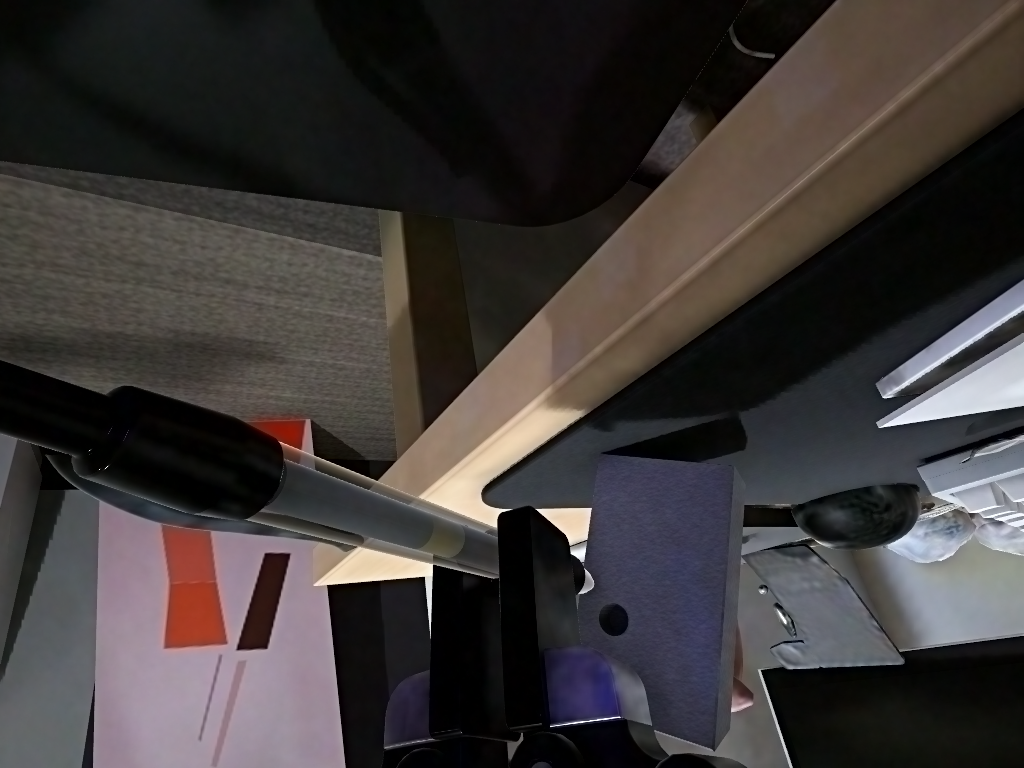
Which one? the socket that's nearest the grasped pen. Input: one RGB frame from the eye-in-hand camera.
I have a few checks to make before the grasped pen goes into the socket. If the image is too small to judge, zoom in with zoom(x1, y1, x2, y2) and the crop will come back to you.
zoom(520, 500, 680, 660)
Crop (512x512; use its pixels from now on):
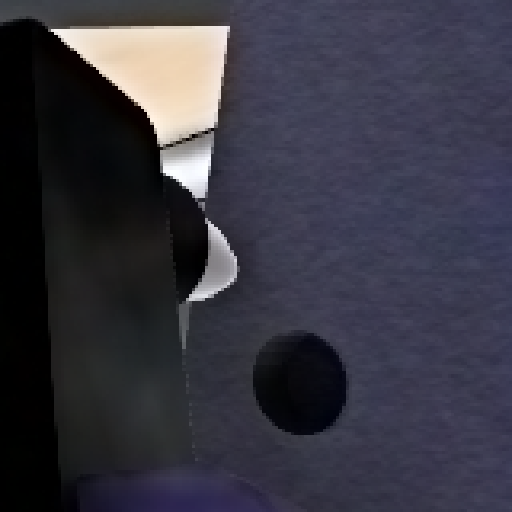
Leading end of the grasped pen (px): (218, 267)
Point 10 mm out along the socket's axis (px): (267, 384)
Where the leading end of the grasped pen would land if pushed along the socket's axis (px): (303, 274)
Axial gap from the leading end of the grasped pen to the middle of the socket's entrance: 25.2 mm
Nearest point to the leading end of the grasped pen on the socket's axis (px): (211, 389)
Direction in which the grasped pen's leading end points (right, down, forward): [0.45, 0.40, 0.80]
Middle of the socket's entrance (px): (299, 382)
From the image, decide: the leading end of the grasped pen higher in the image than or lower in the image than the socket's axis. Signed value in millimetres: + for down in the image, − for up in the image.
-10.1
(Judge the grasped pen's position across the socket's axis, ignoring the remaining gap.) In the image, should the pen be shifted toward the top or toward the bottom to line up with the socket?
Toward the bottom
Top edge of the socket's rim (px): (296, 329)
